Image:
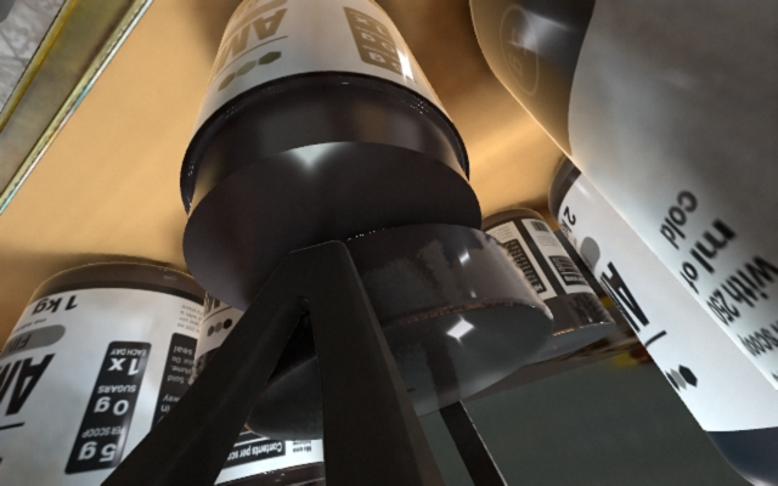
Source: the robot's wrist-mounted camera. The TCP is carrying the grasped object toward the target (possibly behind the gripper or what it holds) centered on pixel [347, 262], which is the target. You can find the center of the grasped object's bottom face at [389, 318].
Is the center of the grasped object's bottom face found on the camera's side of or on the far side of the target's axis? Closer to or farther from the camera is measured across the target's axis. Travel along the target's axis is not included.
Far side
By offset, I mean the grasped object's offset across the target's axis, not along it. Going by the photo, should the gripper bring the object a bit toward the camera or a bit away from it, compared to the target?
A bit toward the camera, 25 mm.
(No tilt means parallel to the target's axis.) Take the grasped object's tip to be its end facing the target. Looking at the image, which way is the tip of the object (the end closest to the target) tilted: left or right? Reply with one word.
left
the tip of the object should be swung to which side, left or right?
right
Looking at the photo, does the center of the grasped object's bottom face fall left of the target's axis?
No
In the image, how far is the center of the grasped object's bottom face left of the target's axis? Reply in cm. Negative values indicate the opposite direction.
-1.0
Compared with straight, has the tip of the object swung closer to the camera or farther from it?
farther
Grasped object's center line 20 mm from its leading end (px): [405, 374]
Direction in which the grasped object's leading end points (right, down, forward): [-0.26, -0.72, 0.64]
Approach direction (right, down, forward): [-0.20, -0.78, 0.59]
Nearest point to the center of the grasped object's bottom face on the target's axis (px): [351, 290]
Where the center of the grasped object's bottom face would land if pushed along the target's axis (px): [383, 294]
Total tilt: 6 degrees
